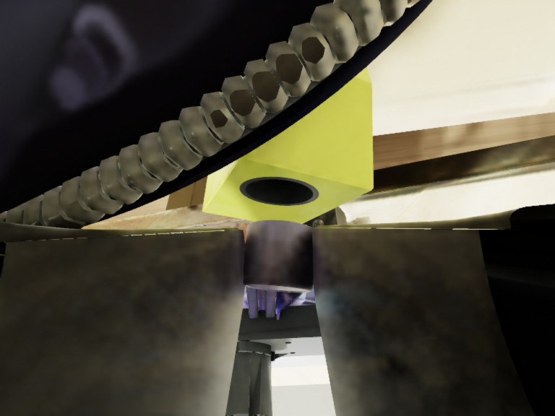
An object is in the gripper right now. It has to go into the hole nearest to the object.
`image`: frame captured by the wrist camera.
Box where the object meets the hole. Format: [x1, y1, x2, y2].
[170, 130, 350, 310]
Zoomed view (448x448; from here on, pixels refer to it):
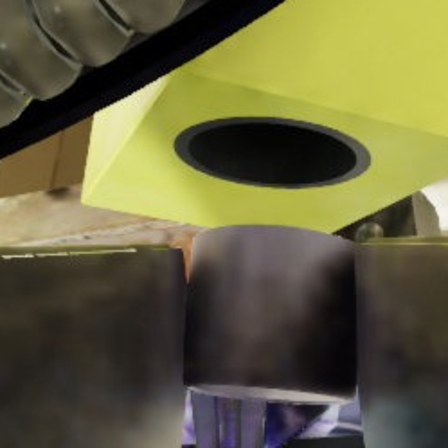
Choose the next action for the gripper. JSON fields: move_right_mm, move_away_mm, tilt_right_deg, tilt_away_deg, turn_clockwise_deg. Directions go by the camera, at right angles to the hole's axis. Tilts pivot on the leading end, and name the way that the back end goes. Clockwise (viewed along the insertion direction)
{"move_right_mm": -1.5, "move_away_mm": 1.7, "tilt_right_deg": 1, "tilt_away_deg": 1, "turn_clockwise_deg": 0}
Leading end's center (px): (278, 248)
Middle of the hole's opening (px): (272, 156)
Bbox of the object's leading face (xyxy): [192, 223, 364, 270]
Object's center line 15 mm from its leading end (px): (265, 395)
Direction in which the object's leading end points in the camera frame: [0.09, -0.94, 0.32]
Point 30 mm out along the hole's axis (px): (248, 438)
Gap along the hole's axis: 10.9 mm
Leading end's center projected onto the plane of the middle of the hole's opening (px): (285, 152)
